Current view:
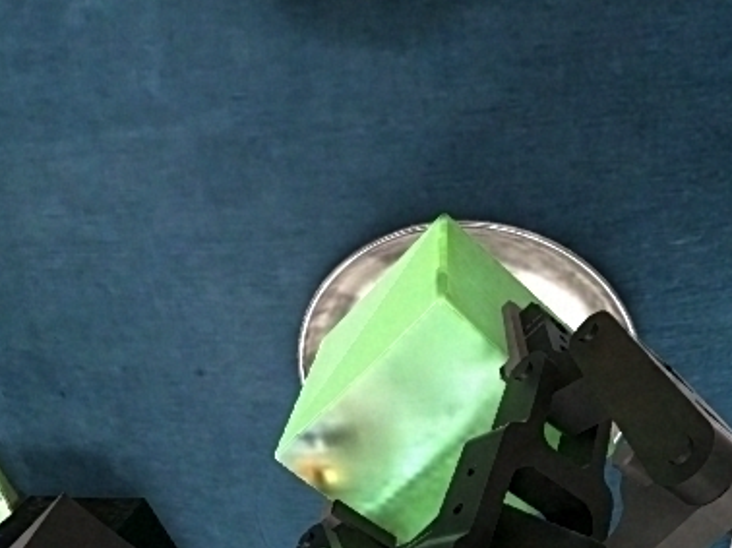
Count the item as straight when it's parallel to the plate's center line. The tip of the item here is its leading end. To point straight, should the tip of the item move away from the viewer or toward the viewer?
toward
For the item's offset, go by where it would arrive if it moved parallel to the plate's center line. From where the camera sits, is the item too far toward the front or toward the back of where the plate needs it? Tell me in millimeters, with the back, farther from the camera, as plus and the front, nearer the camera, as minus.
-28.5 mm
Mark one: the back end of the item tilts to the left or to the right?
right
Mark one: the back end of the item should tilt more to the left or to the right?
left
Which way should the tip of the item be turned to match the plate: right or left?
Right
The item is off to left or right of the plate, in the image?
Left
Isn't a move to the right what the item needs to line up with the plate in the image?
Yes
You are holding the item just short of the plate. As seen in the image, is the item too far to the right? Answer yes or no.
No
